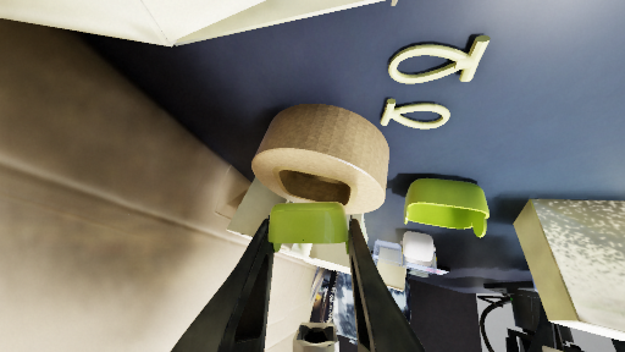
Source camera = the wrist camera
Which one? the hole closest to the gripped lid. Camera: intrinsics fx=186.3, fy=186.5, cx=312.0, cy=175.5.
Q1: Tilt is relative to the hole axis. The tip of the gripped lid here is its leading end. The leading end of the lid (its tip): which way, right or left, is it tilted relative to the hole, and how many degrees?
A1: Left, 18°

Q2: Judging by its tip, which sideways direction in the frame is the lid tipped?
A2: Left

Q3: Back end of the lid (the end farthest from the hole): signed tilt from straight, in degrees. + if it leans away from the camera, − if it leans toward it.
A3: 16°

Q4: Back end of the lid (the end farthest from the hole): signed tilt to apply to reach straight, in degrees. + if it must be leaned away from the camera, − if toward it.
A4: -16°
